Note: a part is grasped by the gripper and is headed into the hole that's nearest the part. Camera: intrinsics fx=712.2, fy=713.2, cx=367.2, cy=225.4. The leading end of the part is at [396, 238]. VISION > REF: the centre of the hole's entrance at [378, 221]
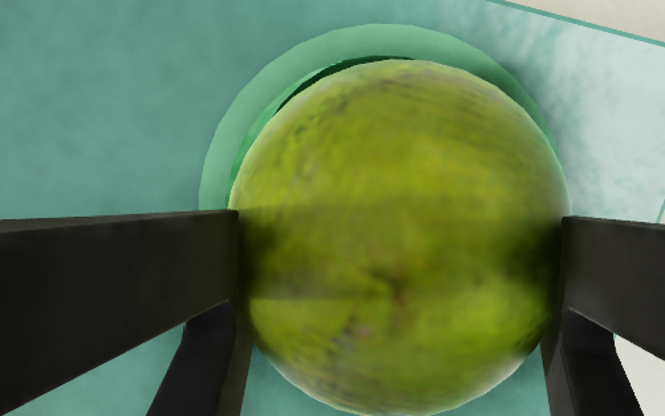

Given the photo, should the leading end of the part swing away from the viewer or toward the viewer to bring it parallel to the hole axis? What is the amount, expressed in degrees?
Away, 3°
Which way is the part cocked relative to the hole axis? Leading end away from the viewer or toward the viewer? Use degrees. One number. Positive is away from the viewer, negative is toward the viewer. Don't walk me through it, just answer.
-3
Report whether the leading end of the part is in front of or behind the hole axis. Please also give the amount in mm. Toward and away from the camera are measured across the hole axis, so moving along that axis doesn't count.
In front, 0.9 mm
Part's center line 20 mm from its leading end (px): [387, 299]
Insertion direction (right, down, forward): [0.09, -0.26, 0.96]
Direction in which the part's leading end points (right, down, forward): [0.09, -0.31, 0.95]
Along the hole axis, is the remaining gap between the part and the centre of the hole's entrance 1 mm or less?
No
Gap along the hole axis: 9.1 mm
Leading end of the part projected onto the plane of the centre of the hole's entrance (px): [400, 221]
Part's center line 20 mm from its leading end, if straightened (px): [386, 290]
